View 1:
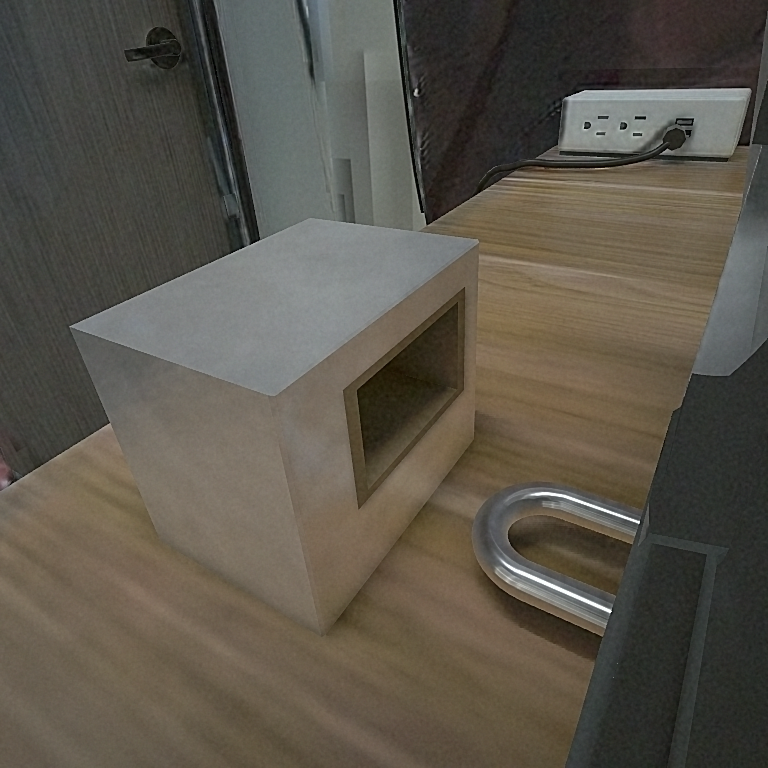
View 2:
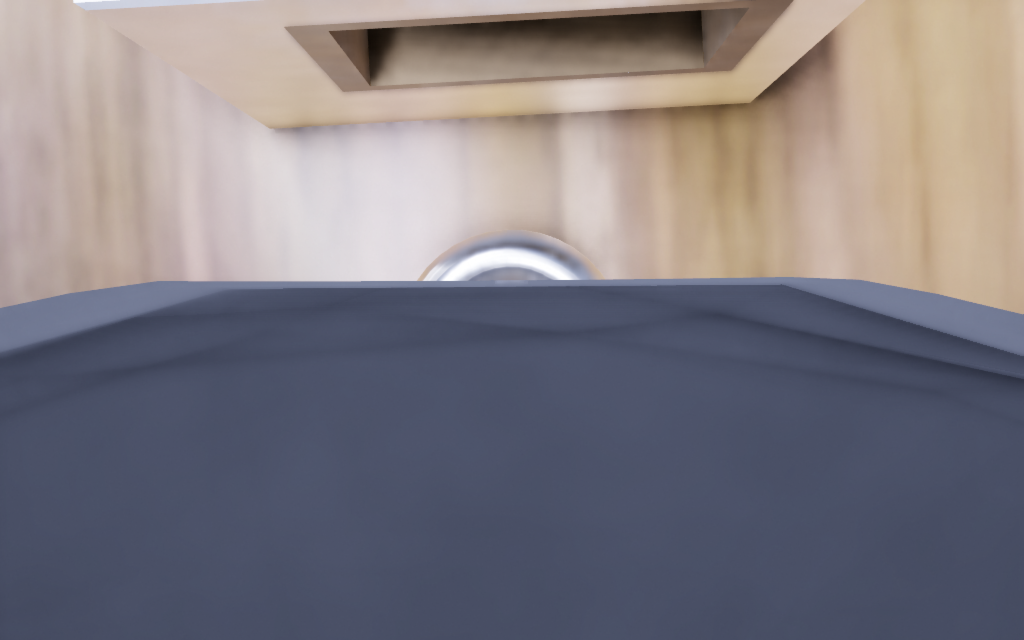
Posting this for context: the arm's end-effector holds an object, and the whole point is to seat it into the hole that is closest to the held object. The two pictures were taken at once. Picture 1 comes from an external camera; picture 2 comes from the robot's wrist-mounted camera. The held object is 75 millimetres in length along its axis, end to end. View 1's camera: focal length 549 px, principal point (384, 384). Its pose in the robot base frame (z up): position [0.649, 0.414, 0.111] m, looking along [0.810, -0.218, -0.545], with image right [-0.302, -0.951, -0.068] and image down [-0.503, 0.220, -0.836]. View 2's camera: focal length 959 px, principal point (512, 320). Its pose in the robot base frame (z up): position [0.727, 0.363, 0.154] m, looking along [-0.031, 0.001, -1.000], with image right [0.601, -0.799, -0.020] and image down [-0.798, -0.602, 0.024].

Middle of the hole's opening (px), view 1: (415, 389)
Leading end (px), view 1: (478, 512)
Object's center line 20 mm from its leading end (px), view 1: (562, 544)
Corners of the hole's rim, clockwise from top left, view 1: (356, 390), (457, 301), (457, 389), (368, 489)
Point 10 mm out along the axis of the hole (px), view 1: (454, 401)
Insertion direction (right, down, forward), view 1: [-0.84, -0.25, 0.48]
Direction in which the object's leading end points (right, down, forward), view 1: [-0.84, -0.24, 0.48]
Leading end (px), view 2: (505, 229)
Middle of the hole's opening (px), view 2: (537, 51)
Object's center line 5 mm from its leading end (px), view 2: (507, 263)
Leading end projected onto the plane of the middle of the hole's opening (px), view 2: (498, 99)
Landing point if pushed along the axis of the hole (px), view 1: (408, 486)
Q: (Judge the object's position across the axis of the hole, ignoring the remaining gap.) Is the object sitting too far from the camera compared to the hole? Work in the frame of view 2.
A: Yes
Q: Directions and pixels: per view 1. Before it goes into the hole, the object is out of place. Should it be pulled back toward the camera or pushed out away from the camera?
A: Pulled back
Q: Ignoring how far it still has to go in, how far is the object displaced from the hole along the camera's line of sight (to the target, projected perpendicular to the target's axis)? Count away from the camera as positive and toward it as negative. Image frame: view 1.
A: +14.0 mm
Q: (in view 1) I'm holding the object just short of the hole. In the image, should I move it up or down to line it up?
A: up
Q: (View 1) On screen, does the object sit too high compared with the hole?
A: No
